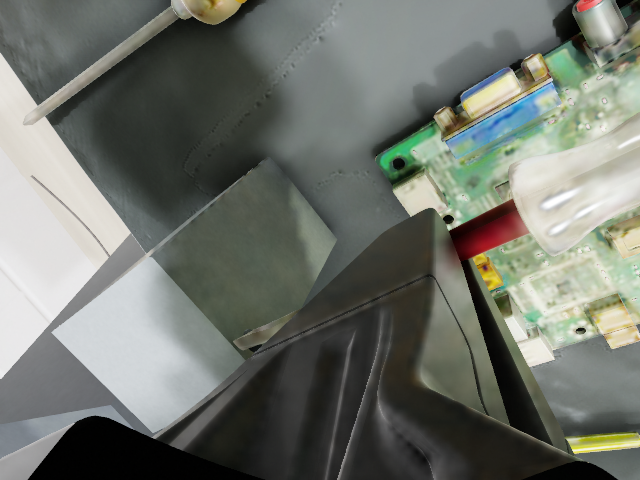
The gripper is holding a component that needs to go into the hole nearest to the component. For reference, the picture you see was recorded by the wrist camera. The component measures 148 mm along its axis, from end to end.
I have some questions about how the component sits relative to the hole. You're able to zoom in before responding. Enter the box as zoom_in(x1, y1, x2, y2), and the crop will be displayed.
zoom_in(200, 300, 300, 400)
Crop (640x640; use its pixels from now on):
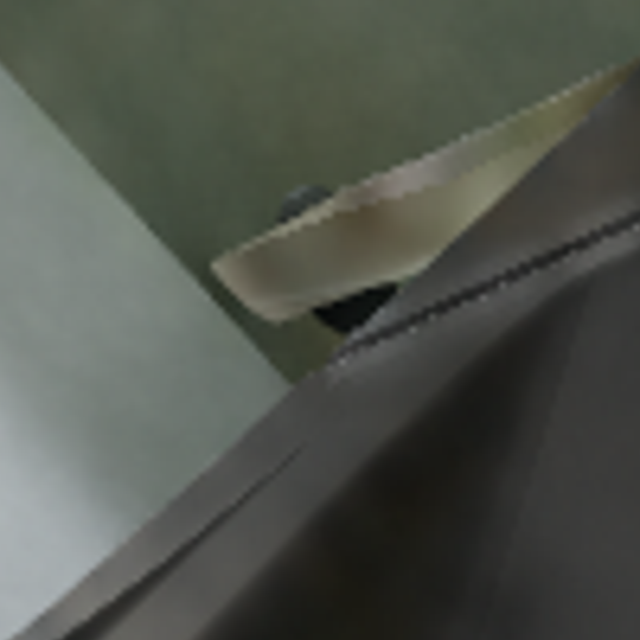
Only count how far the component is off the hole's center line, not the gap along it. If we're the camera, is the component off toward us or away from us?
toward us
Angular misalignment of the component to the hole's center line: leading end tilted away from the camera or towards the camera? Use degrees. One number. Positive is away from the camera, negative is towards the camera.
2
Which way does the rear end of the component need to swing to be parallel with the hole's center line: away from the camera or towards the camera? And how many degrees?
2° away
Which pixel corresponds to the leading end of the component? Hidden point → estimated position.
[242, 293]
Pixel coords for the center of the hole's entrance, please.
[337, 262]
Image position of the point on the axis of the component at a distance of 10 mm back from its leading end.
[444, 204]
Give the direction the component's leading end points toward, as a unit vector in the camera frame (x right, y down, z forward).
[-0.75, 0.41, 0.52]
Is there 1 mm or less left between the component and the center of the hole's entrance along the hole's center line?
yes
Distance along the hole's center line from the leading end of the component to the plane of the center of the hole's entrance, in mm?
0.6 mm
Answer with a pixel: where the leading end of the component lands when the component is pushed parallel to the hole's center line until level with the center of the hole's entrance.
[230, 300]
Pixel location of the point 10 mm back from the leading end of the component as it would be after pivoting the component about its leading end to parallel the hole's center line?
[443, 185]
